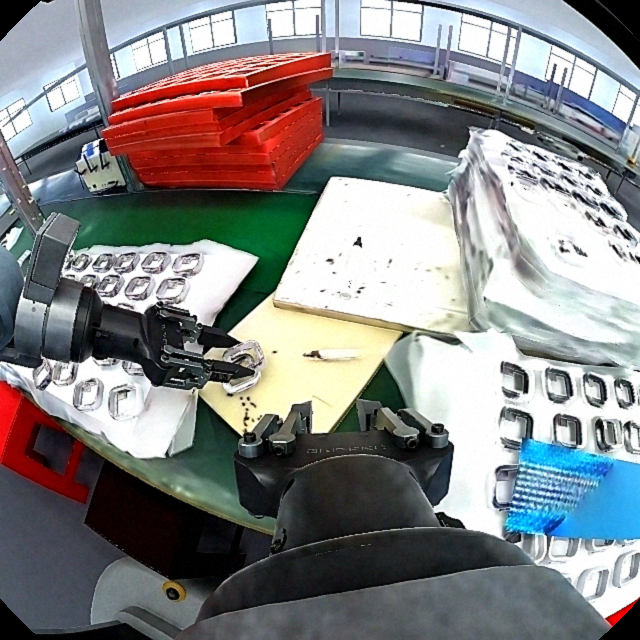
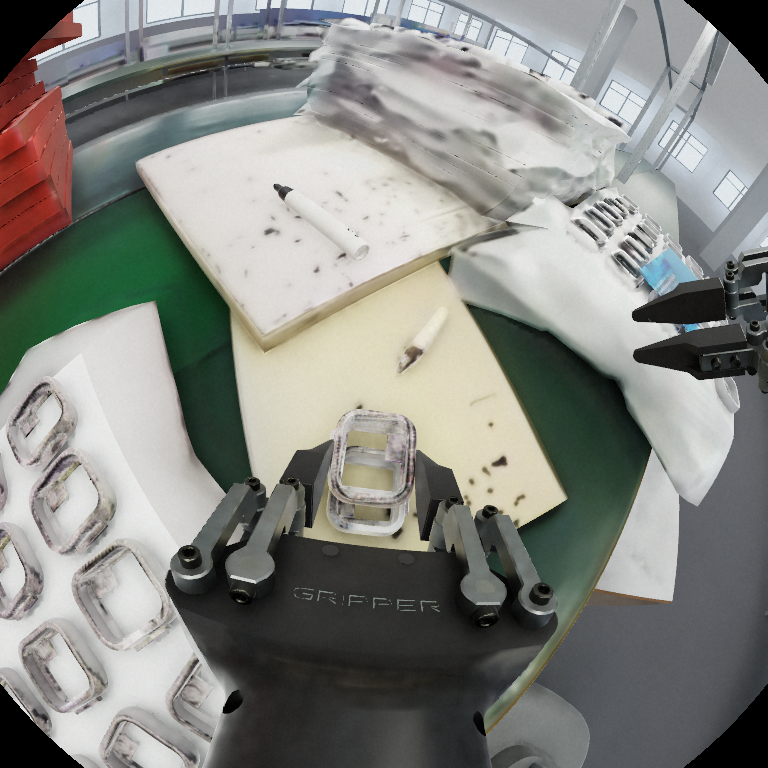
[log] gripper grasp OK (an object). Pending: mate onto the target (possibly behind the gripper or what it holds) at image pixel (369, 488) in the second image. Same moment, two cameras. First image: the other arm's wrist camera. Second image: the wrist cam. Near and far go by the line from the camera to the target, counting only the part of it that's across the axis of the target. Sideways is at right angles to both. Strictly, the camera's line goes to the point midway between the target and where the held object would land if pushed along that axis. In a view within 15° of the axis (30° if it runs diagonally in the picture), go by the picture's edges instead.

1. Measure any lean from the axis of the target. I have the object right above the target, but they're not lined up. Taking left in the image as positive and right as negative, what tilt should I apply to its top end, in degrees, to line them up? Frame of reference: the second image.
-7°
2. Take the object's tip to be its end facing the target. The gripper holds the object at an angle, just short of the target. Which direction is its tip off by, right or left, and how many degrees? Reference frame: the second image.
Right, 7 degrees
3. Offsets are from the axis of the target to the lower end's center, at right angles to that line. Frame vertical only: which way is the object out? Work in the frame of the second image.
Toward the top
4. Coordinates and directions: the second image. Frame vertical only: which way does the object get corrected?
Toward the bottom
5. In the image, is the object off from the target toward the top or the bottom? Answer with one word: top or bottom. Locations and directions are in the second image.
top
